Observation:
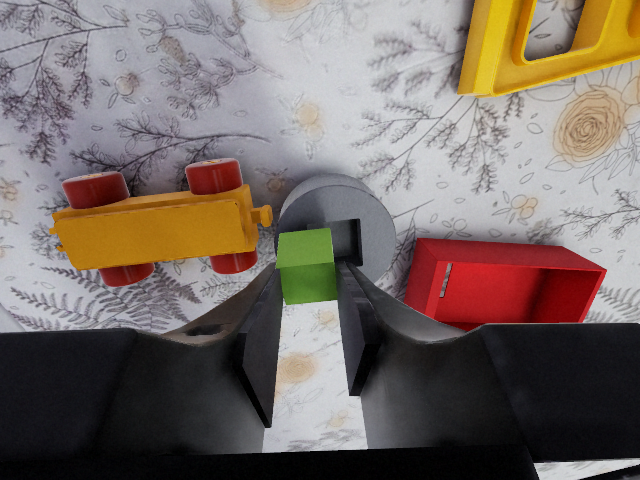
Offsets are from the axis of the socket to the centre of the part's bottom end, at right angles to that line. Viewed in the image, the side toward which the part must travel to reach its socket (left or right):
Right

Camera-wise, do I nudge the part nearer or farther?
farther

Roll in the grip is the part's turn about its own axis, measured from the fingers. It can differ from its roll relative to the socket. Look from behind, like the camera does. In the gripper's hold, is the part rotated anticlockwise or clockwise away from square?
It's rotated anticlockwise by 7 degrees.

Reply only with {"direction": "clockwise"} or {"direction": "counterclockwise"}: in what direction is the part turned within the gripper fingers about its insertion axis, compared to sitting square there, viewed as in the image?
{"direction": "counterclockwise"}

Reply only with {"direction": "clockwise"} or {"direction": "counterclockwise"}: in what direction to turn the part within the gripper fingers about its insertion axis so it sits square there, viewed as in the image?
{"direction": "clockwise"}

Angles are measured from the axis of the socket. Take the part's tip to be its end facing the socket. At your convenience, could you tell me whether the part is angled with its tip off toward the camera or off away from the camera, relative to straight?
Toward
